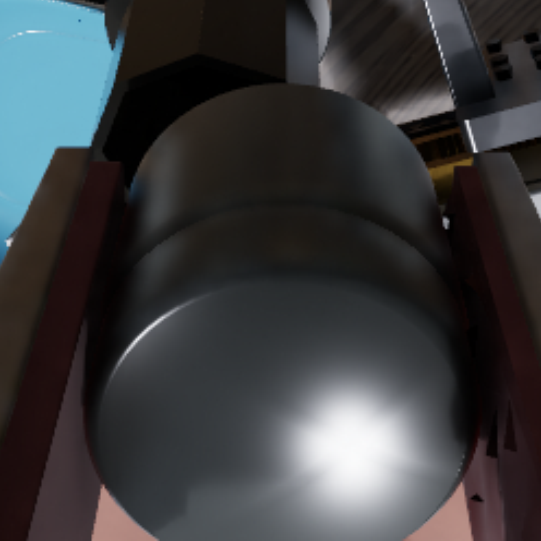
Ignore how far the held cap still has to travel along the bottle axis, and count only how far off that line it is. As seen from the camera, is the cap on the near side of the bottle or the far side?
near

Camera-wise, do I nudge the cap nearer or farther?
farther

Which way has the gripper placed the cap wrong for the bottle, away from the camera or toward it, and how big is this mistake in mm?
Toward the camera, 0.8 mm.

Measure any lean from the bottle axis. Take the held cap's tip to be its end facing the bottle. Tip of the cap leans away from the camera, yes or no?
Yes

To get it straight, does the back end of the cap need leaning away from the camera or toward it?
Away from the camera

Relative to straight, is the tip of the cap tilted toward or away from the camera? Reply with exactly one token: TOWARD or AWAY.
AWAY

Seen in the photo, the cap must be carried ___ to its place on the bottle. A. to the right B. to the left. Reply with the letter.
B
